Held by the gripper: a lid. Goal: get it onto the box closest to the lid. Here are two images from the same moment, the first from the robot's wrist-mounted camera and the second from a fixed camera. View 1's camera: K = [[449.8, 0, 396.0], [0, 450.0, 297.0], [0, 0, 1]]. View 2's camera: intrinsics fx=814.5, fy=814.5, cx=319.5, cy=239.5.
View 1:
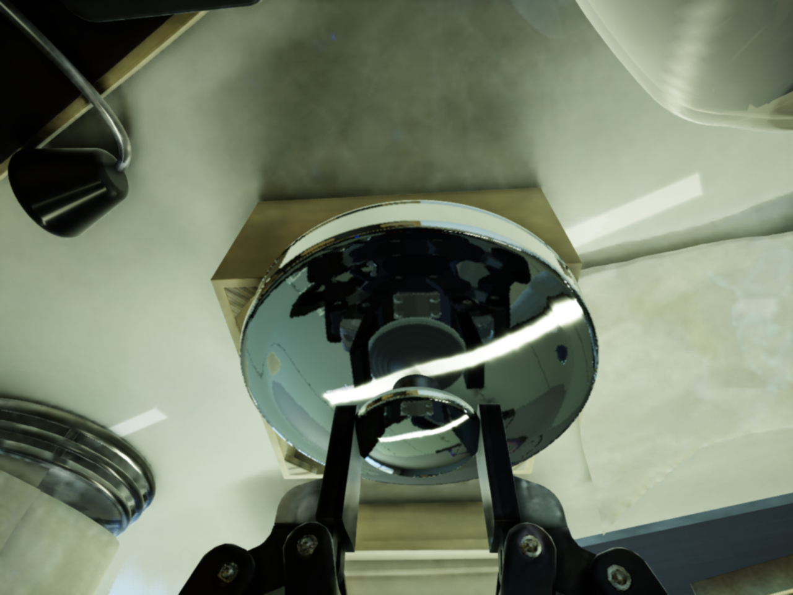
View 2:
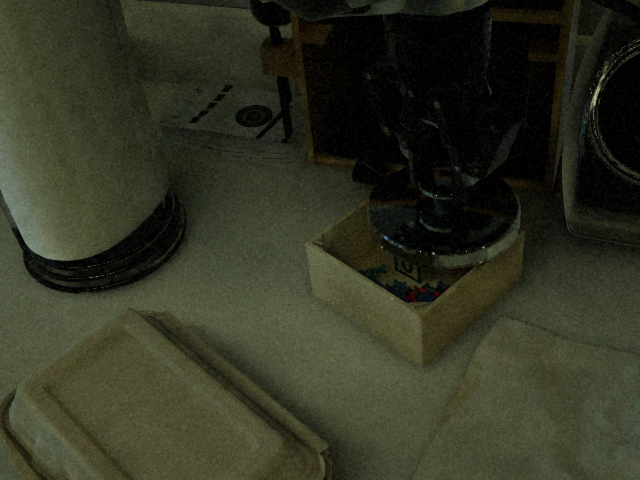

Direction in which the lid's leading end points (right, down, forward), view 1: [0.04, -0.56, 0.82]

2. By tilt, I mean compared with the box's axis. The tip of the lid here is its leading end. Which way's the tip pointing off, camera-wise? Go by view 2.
Toward the camera.
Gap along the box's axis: 4 mm
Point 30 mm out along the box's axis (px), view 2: (413, 209)
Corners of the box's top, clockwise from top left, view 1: (204, 278), (583, 262), (535, 475), (283, 480)

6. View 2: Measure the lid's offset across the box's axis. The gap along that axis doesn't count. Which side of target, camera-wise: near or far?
Far.

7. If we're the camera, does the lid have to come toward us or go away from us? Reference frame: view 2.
toward us
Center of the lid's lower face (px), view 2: (442, 219)
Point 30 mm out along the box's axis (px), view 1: (400, 456)
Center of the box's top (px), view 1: (401, 395)
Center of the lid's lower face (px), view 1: (416, 355)
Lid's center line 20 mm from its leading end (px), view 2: (443, 200)
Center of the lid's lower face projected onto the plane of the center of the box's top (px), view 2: (442, 222)
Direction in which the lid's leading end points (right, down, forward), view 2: [0.07, 0.77, 0.63]
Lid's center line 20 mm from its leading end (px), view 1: (416, 393)
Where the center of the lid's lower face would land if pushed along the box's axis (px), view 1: (416, 347)
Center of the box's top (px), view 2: (414, 236)

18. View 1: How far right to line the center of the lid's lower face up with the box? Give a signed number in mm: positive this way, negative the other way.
-6

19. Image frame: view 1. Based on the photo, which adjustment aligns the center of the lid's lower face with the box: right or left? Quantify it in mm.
6 mm left

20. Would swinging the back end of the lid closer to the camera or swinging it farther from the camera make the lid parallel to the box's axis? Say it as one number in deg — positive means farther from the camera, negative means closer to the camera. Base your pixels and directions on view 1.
3

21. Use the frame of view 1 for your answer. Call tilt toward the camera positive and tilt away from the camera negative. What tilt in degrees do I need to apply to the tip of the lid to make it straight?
+3°
